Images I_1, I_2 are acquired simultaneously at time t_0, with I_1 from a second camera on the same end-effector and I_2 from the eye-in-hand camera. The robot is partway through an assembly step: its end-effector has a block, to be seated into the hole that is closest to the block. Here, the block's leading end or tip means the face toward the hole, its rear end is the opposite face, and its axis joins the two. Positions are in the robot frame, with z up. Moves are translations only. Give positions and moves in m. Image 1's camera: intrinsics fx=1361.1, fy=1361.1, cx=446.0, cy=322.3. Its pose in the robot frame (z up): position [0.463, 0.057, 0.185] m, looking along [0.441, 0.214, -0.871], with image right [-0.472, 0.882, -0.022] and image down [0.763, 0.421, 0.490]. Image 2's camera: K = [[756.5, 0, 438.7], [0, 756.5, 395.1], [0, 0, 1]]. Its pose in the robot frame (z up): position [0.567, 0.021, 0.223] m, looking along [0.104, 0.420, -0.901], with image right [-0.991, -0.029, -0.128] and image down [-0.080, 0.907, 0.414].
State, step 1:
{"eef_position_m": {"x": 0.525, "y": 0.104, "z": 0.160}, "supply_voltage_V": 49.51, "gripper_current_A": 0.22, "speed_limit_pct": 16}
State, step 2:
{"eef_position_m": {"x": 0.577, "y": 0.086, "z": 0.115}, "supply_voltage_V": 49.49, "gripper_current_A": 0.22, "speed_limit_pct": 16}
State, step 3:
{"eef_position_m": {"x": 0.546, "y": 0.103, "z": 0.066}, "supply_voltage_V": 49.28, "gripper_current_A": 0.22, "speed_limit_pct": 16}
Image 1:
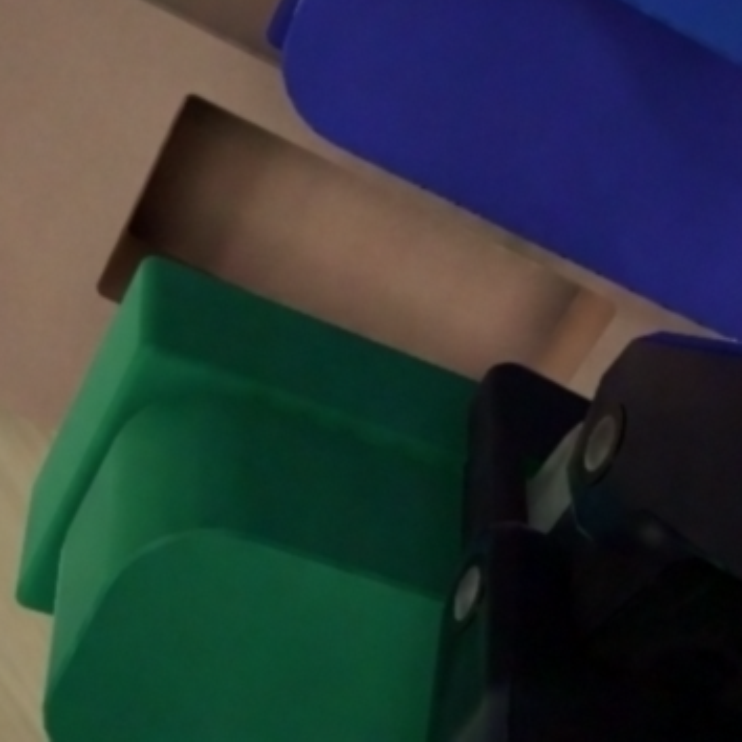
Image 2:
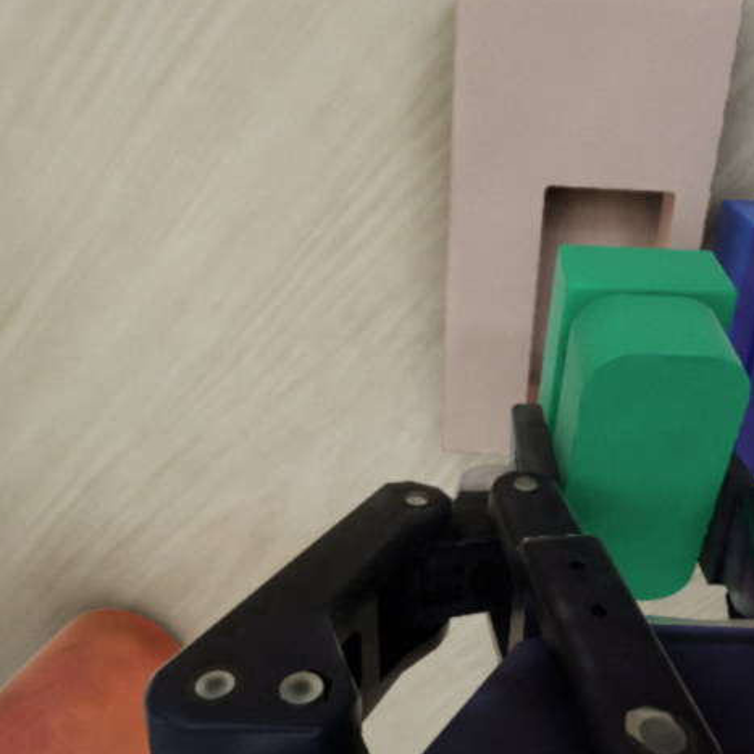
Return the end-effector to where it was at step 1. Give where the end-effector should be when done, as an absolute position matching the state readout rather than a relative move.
{"x": 0.525, "y": 0.104, "z": 0.160}
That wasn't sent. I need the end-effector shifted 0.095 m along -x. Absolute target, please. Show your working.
Now at {"x": 0.546, "y": 0.103, "z": 0.066}
Move by {"x": -0.095, "y": 0.000, "z": 0.000}
x: 0.546 - 0.095 = 0.451
y: 0.103 + 0.000 = 0.103
z: 0.066 + 0.000 = 0.066
Answer: {"x": 0.451, "y": 0.103, "z": 0.066}
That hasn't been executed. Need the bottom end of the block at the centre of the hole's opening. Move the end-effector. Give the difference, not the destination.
{"x": 0.002, "y": -0.003, "z": -0.040}
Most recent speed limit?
16%
